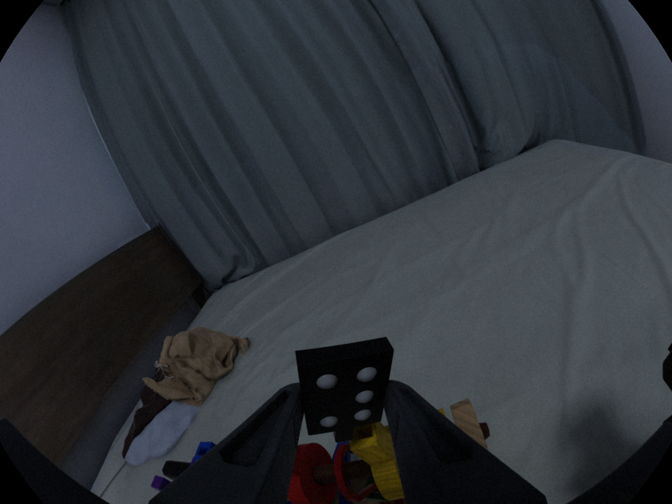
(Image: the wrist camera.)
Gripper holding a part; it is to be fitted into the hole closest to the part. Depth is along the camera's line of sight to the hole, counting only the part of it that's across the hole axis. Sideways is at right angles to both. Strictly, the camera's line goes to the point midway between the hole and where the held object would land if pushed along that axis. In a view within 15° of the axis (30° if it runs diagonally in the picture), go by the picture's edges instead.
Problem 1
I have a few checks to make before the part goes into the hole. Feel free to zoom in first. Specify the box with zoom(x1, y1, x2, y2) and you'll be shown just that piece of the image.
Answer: zoom(280, 390, 390, 500)
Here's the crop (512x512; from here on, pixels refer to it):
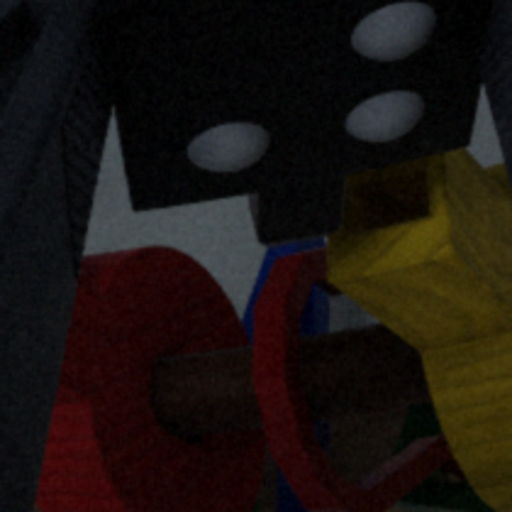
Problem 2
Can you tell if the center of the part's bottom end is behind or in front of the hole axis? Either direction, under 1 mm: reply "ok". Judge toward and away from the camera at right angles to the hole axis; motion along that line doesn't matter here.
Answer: In front
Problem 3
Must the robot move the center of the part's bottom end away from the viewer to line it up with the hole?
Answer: Yes
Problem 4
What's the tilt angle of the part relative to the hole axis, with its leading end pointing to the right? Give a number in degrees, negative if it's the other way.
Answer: -22
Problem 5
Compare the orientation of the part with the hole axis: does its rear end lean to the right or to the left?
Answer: Right
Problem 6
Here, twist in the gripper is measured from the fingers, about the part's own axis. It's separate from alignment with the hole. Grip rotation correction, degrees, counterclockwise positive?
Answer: -13°
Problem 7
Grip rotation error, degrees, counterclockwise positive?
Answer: +13°
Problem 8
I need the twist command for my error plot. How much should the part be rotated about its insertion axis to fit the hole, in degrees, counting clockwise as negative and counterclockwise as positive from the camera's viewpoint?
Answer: -14°
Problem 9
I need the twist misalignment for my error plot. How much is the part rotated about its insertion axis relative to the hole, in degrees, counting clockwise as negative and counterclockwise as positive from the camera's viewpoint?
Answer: 14°
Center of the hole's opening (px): (384, 198)
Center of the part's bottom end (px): (294, 230)
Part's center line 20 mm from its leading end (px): (297, 124)
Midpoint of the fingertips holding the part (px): (298, 25)
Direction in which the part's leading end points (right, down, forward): [0.01, 0.93, 0.36]
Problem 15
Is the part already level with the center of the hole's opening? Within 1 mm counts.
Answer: No
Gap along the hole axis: 14.0 mm
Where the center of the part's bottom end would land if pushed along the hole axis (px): (355, 280)
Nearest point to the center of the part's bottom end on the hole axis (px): (328, 142)
